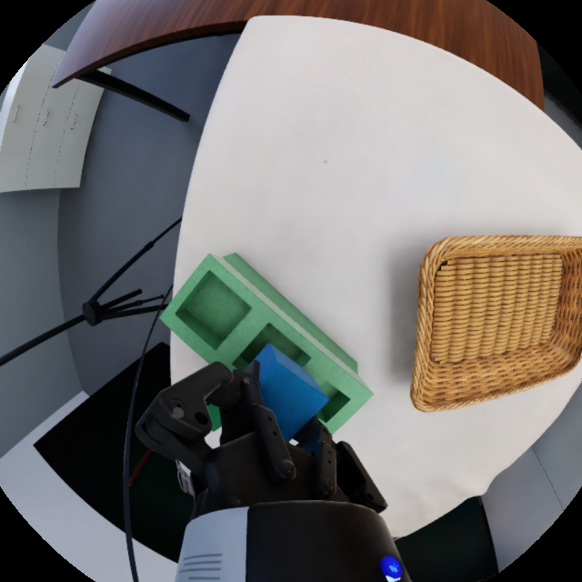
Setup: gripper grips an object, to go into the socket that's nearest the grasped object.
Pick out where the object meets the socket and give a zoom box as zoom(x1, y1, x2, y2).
zoom(150, 240, 350, 440)
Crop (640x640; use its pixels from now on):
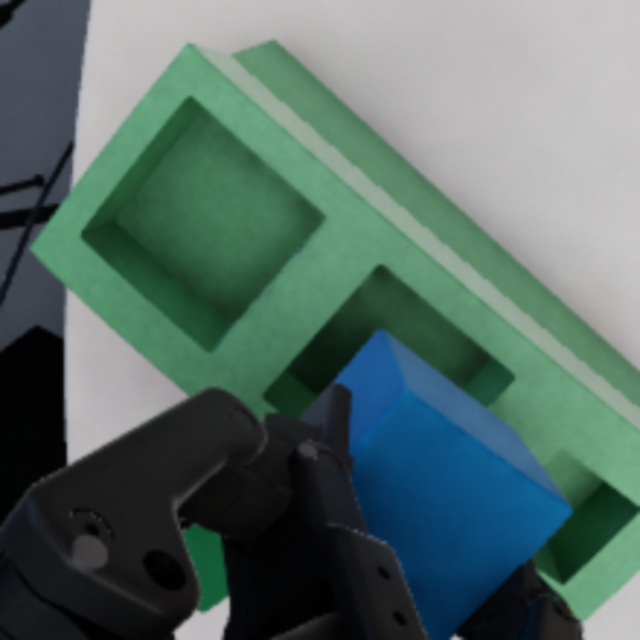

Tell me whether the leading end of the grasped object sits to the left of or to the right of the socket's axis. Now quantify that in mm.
right, 1 mm

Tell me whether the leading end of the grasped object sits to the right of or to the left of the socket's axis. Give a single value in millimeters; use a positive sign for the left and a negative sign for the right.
-1

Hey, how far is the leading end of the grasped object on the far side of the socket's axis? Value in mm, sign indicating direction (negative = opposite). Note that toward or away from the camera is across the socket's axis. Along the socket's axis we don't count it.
14

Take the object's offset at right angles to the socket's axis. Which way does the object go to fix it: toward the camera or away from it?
Toward the camera, 14 mm.

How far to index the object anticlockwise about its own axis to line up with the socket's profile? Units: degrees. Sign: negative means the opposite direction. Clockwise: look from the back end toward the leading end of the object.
0

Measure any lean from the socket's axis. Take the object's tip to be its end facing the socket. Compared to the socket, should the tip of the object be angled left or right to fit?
Right.

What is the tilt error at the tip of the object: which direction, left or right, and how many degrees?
Left, 7°
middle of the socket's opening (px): x=388, y=388
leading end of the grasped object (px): x=390, y=449
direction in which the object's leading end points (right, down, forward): [-0.19, -0.05, 0.98]
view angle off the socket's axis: 21°
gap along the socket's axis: 9 mm
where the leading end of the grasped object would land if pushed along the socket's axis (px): x=390, y=435
